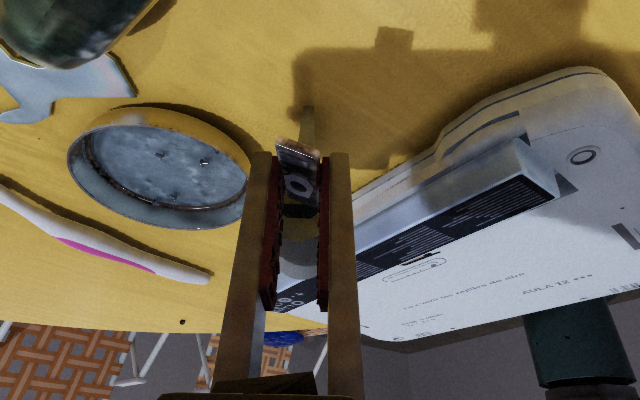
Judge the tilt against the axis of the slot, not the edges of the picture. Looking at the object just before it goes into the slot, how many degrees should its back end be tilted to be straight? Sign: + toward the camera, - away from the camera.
-13°
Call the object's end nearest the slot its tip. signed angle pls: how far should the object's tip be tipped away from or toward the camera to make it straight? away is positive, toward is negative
-13°
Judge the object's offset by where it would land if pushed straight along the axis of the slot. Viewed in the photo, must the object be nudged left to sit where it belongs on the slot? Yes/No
Yes
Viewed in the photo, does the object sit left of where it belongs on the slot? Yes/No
No
